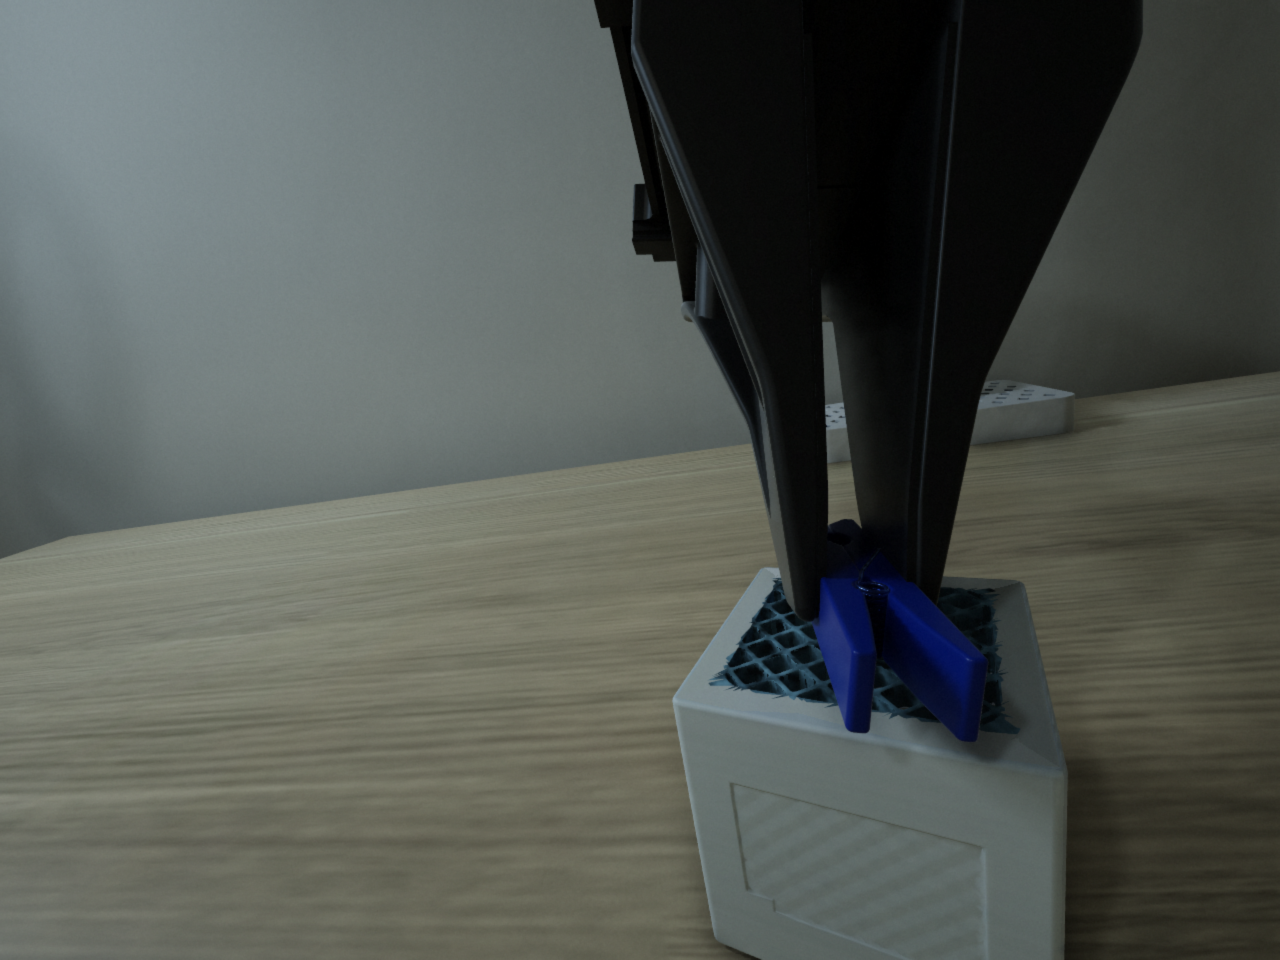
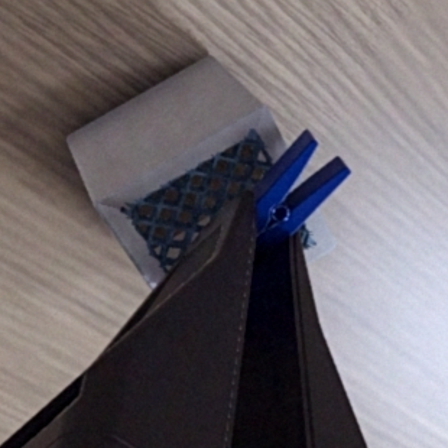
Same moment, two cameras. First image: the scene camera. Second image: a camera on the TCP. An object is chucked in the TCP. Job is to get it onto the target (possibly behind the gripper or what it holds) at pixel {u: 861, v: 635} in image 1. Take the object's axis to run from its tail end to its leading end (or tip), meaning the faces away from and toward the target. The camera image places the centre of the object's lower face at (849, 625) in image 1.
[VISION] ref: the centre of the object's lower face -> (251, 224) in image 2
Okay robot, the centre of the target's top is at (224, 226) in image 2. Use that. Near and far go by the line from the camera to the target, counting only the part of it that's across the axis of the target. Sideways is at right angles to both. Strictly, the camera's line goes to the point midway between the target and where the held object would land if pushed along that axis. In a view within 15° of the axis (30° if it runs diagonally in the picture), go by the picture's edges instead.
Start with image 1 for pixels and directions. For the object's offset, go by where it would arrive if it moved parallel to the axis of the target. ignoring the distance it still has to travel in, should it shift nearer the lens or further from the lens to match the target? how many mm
further from the lens, 5 mm

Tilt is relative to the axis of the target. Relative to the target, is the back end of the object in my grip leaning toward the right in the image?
Yes

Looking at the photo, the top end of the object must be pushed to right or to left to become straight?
left

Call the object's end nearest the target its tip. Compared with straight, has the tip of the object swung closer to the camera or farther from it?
closer

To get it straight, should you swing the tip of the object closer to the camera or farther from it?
farther

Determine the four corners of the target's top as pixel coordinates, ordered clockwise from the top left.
(760, 565), (1025, 578), (1074, 780), (666, 702)

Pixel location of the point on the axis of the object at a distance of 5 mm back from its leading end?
(852, 587)

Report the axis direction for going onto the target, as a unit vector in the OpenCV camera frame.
[0.17, 0.96, 0.24]

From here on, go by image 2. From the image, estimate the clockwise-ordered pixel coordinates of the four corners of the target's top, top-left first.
(90, 203), (265, 100), (339, 246), (185, 342)

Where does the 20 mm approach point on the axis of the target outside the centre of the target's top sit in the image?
(254, 270)

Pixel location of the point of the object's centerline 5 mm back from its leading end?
(255, 234)

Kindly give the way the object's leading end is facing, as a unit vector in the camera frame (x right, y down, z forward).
[-0.24, -0.37, 0.90]

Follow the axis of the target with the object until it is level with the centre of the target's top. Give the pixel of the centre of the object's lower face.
(245, 216)

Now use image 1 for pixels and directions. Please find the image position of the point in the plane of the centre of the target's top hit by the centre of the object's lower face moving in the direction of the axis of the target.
(852, 654)

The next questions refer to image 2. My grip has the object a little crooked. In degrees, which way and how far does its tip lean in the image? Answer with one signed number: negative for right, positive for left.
-7°

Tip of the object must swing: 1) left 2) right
1
